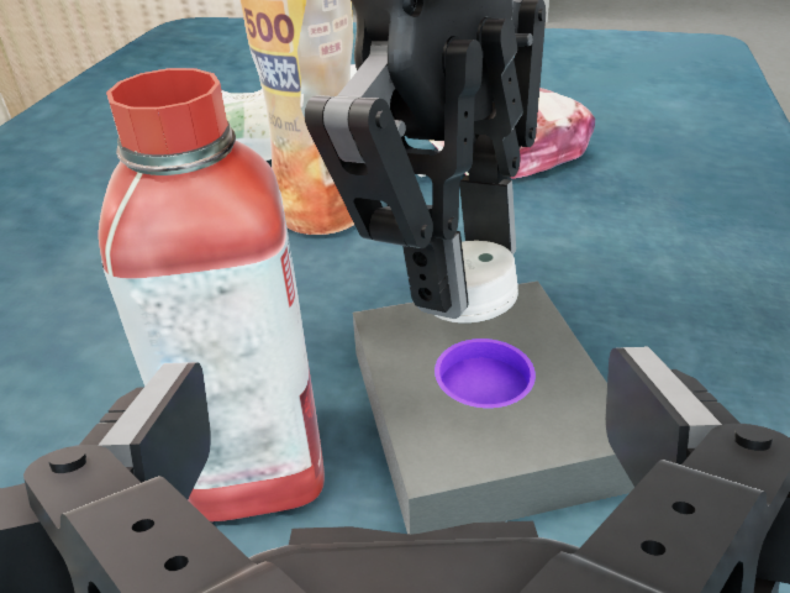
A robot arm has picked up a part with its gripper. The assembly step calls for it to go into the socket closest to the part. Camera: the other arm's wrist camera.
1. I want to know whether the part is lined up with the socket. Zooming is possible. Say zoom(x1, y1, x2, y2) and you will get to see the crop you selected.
zoom(380, 210, 610, 440)
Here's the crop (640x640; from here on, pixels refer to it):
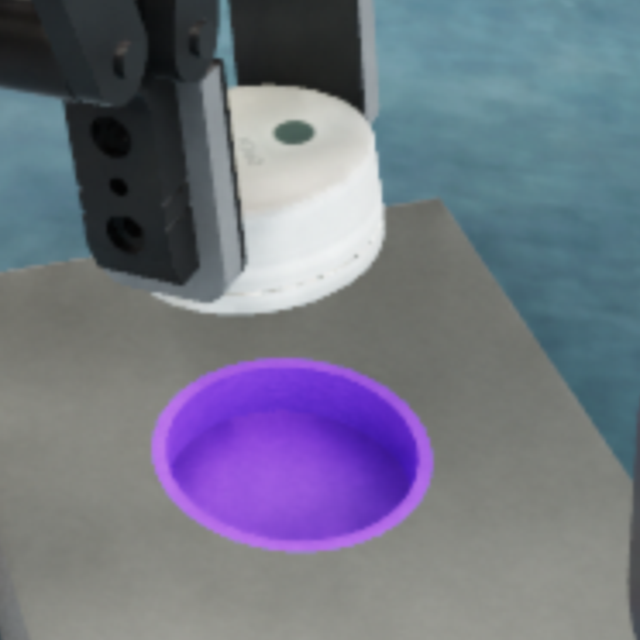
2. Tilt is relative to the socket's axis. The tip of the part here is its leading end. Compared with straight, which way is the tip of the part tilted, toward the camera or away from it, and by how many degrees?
Toward the camera, 4.5°
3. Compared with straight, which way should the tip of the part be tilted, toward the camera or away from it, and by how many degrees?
Away from the camera, 4.5°
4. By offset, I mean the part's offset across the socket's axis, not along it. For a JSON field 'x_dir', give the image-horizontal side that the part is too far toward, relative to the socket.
left
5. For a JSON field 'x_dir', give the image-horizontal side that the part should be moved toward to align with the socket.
right
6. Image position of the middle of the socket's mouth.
[291, 449]
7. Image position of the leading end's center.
[254, 242]
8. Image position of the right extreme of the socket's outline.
[418, 457]
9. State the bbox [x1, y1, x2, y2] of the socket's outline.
[165, 367, 418, 541]
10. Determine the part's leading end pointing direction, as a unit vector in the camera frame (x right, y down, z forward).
[0.16, 0.84, 0.52]
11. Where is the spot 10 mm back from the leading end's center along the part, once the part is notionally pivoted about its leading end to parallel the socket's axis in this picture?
[256, 190]
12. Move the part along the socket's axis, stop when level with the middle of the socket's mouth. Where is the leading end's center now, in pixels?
[245, 441]
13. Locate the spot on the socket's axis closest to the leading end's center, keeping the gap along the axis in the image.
[303, 249]
